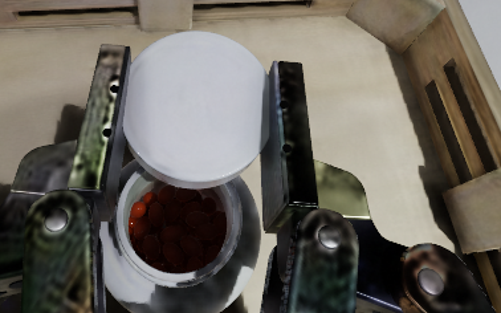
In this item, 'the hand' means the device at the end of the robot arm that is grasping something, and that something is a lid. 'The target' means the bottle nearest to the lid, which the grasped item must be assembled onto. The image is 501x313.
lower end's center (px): (195, 114)
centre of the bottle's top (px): (178, 211)
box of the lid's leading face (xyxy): [121, 48, 267, 188]
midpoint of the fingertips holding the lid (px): (198, 71)
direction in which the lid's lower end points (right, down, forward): [-0.07, 0.39, 0.92]
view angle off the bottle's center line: 11°
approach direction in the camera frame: [-0.05, 0.48, 0.87]
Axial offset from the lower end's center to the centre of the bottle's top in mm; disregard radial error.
Unclear from nearly end-on: about 8 to 22 mm. A look from the side would settle it.
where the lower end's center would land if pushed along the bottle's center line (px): (192, 134)
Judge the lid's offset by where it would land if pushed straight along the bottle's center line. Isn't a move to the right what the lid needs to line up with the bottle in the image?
No
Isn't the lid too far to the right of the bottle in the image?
Yes
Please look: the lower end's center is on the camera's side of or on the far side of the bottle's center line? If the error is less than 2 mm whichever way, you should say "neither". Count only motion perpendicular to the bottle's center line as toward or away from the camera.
far side
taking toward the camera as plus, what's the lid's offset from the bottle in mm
-23.0 mm
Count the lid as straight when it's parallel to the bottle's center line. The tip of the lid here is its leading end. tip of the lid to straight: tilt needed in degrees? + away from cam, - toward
-6°
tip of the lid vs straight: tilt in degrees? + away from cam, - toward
+6°
